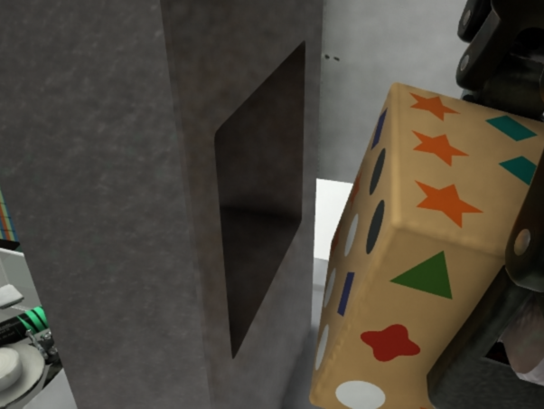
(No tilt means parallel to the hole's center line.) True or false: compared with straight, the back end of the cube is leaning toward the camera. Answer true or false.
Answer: false

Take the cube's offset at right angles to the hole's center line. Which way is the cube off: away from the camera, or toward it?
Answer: away

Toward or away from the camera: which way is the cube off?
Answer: Away from the camera

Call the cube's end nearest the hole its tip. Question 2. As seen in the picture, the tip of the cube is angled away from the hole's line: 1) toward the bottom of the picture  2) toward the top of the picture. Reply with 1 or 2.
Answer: 2

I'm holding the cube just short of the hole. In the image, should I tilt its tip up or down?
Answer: Down

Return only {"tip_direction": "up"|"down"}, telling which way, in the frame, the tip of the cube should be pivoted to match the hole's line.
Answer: {"tip_direction": "down"}

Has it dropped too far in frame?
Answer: Yes
